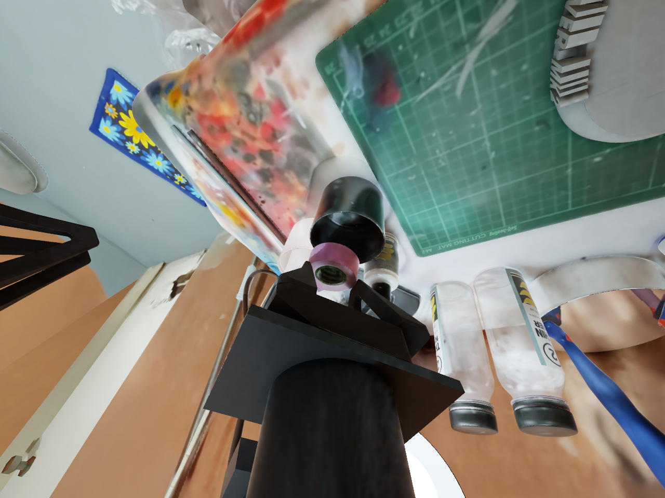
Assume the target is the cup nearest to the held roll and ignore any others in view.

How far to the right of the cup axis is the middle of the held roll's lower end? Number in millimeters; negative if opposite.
-7.5
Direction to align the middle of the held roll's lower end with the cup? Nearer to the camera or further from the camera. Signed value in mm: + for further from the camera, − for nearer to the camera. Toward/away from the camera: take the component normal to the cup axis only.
-7.7
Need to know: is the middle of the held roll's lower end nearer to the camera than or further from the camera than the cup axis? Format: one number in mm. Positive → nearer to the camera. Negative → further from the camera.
-7.7
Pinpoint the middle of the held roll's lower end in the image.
(334, 259)
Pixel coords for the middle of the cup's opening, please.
(346, 241)
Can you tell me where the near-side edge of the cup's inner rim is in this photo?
(351, 213)
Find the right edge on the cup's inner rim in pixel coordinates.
(383, 247)
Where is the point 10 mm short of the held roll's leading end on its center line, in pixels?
(332, 269)
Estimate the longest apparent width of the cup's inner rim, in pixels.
74
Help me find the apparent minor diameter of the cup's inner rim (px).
51
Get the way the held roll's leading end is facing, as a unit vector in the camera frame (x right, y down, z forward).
[0.17, -0.74, 0.66]
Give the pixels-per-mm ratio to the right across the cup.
1.2
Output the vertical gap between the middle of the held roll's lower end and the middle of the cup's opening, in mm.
16.3
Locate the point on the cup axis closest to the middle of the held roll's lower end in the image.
(344, 255)
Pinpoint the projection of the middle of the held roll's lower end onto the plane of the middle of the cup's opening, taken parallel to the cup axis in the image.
(337, 245)
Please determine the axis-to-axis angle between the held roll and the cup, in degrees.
2
